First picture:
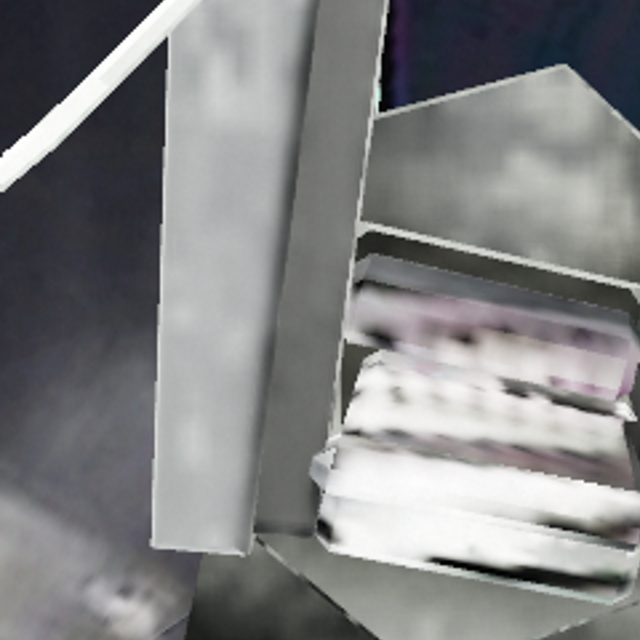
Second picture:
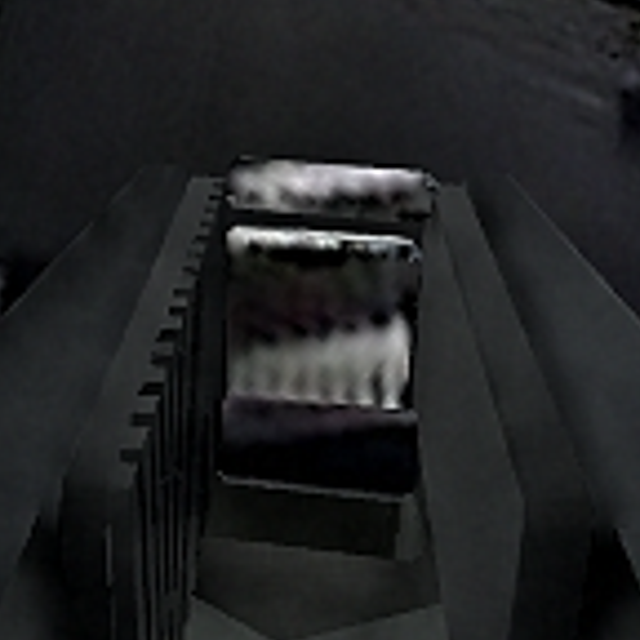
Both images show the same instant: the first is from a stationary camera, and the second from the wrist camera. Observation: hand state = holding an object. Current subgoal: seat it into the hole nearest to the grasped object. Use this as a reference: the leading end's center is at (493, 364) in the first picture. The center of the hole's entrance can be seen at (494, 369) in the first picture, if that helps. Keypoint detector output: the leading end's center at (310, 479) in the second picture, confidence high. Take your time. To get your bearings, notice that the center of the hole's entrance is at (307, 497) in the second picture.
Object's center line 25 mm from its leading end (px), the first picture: (476, 508)
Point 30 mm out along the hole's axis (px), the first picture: (505, 386)
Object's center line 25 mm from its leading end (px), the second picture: (335, 203)
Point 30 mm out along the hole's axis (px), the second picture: (332, 197)
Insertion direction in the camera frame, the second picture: [-0.06, 0.73, 0.68]
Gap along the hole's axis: 2 mm
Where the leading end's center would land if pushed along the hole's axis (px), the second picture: (309, 500)
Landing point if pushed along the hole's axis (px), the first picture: (492, 363)
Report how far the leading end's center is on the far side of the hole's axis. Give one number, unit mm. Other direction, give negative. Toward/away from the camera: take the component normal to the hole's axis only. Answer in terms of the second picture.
0
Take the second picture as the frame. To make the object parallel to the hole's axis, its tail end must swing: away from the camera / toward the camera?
Toward
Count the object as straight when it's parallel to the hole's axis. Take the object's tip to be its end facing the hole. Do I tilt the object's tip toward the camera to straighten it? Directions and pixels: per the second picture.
No.
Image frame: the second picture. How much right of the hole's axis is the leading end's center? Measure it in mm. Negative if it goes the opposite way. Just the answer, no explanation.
0
